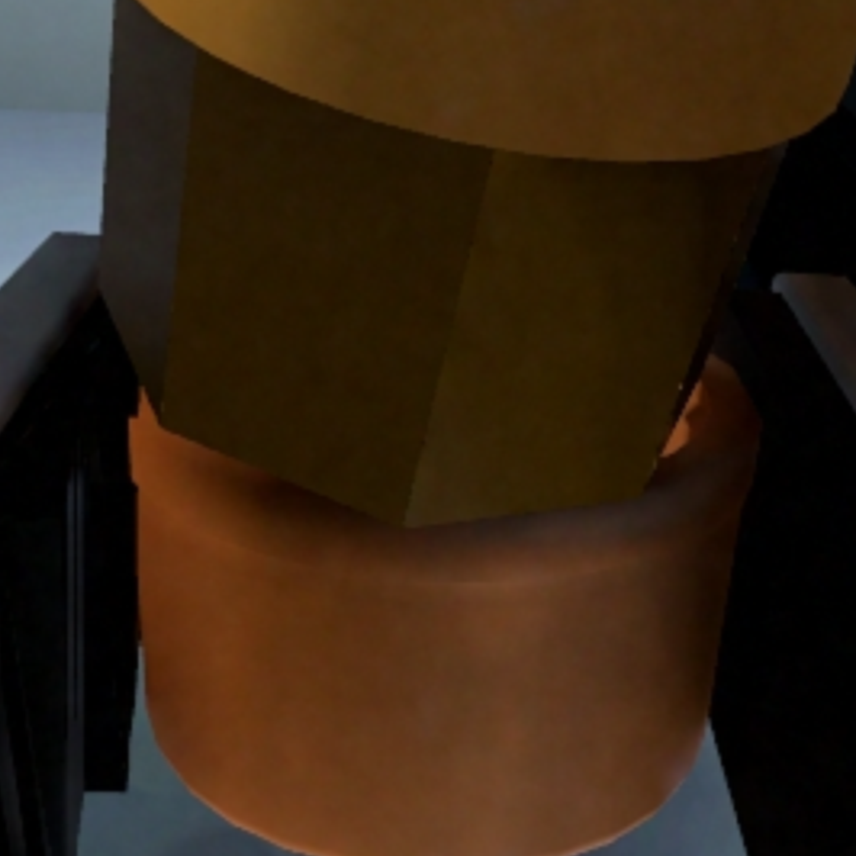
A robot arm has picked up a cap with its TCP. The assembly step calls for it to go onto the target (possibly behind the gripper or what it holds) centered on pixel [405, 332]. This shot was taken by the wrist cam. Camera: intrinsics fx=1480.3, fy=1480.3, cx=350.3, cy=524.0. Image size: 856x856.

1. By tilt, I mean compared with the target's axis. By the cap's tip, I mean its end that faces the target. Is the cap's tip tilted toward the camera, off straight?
No.

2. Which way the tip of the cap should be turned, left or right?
It should be turned to the right.

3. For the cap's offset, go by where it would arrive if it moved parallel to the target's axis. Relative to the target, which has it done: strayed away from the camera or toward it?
away

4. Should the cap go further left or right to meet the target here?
left

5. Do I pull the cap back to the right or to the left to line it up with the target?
left

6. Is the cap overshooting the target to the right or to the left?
right
